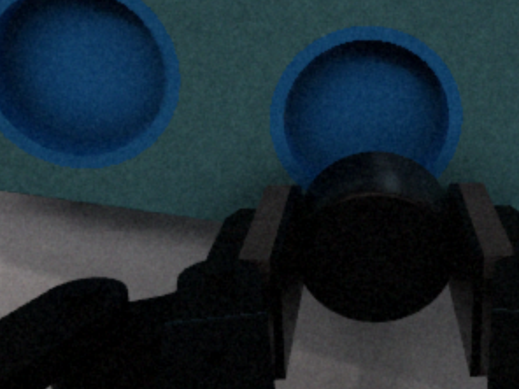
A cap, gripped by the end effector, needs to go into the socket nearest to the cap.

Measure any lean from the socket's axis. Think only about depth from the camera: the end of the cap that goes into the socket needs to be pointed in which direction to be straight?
Away from the camera

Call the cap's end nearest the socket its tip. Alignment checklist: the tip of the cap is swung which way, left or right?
right

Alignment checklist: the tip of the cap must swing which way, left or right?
left

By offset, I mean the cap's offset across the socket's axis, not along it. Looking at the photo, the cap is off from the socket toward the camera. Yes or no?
No

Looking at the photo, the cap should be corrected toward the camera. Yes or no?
Yes

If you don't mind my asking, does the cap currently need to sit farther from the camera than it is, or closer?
closer
